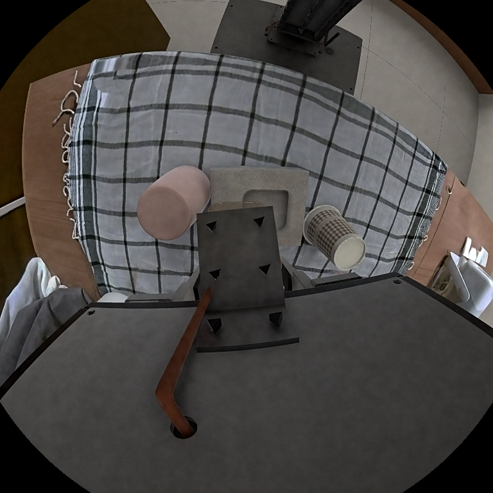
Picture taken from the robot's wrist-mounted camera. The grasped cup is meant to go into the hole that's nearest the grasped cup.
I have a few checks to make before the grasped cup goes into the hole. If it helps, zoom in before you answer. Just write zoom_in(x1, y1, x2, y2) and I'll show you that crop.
zoom_in(150, 130, 330, 310)
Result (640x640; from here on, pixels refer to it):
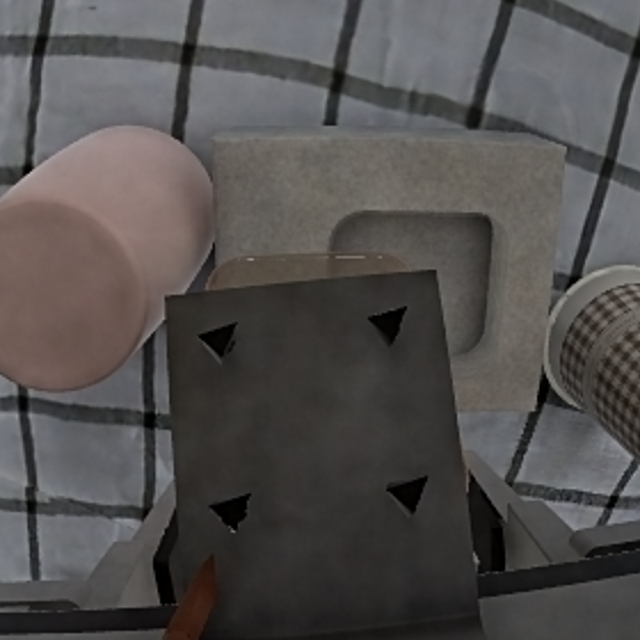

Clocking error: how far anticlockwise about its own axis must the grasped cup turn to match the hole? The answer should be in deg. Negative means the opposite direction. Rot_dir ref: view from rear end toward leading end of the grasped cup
-1

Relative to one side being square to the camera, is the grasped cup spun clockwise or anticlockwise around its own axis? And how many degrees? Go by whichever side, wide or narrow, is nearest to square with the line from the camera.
3° clockwise

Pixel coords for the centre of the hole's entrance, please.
(417, 299)

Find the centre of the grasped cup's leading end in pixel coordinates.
(312, 347)

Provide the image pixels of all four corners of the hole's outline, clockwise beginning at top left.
(328, 210), (512, 214), (495, 380), (327, 382)

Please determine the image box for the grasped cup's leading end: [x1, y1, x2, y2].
[201, 249, 417, 435]

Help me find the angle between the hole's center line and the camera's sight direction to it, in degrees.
21

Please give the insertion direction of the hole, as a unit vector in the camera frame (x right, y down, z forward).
[-0.06, -0.46, 0.88]

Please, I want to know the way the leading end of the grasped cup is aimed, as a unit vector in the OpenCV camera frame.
[-0.08, -0.54, 0.84]

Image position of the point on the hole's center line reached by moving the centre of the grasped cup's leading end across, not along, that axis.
(434, 334)

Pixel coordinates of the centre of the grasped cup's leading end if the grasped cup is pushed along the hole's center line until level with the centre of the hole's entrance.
(310, 310)
